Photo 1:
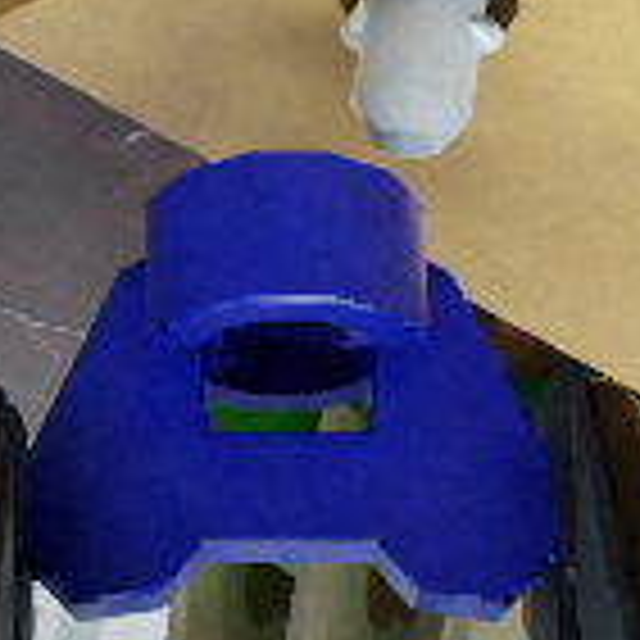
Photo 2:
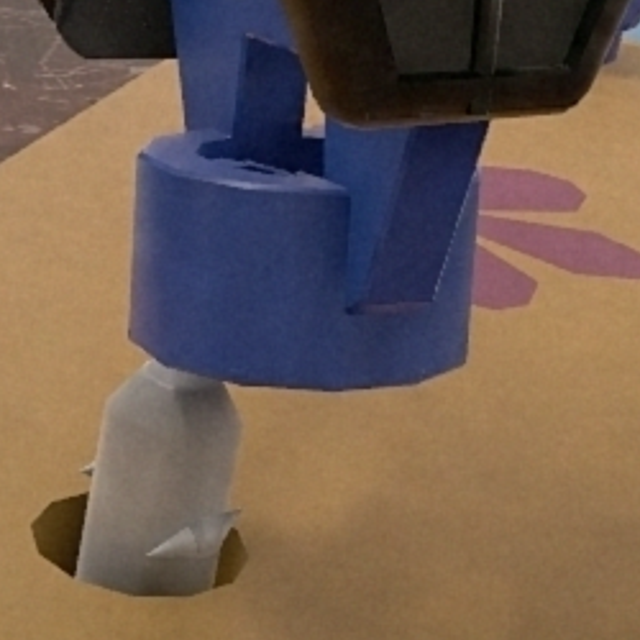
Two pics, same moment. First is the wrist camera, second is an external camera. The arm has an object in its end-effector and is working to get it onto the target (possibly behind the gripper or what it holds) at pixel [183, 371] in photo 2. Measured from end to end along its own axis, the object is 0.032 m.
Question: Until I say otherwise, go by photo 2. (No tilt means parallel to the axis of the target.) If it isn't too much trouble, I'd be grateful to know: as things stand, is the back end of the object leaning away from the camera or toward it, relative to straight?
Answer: Away
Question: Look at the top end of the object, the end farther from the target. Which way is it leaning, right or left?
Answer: Left
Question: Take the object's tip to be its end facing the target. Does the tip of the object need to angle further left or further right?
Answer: Further left
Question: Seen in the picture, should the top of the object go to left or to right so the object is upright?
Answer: right
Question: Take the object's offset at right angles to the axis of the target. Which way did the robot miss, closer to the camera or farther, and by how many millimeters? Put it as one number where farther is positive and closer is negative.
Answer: -5.8 mm
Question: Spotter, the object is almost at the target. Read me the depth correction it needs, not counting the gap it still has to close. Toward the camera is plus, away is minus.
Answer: -5.8 mm
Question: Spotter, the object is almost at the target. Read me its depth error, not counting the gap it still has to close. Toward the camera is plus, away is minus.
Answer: +5.8 mm
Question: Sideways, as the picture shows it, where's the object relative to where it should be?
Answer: Too far right
